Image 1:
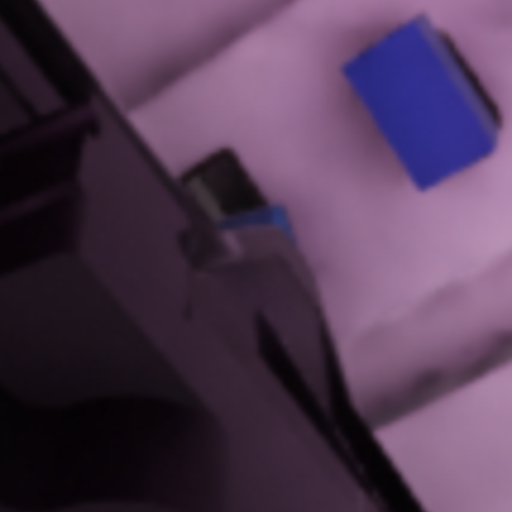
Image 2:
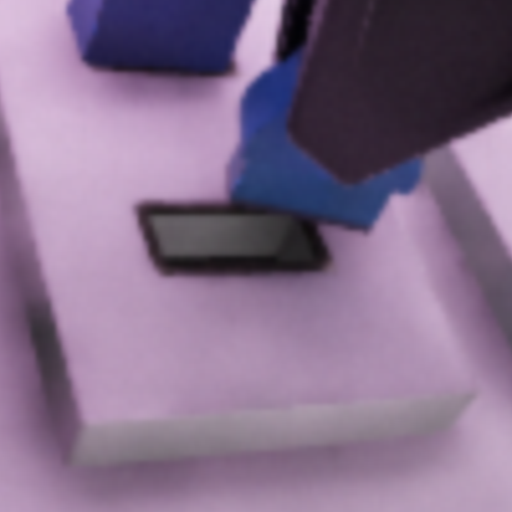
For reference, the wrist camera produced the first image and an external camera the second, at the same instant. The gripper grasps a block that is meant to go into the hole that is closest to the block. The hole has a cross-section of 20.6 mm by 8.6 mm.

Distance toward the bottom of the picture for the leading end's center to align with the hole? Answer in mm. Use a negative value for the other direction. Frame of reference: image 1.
-5.2
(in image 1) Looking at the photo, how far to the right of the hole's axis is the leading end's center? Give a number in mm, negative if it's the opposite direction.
7.7
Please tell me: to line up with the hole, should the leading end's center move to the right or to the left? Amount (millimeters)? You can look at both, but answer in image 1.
Left, 7.7 mm
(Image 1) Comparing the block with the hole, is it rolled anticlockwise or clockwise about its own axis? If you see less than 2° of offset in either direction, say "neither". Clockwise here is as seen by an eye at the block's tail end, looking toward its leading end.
Clockwise
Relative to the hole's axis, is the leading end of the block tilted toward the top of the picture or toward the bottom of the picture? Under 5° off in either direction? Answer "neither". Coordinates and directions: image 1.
neither
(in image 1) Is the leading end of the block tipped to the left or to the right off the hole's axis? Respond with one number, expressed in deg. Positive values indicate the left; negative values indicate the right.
-0.9
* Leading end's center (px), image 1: [282, 262]
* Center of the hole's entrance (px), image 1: [239, 223]
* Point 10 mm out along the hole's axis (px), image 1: [224, 238]
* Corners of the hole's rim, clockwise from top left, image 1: [184, 184], [226, 156], [296, 264], [252, 289]
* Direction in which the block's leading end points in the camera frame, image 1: [0.30, -0.22, 0.93]
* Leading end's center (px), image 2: [298, 200]
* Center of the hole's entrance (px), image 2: [235, 237]
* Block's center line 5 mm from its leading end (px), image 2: [312, 172]
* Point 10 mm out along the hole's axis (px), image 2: [263, 179]
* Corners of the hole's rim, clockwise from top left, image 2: [147, 210], [299, 211], [321, 262], [165, 265]
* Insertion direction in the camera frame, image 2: [-0.33, 0.65, 0.68]
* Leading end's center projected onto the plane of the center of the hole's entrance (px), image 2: [289, 216]
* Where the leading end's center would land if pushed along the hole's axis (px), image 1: [285, 258]
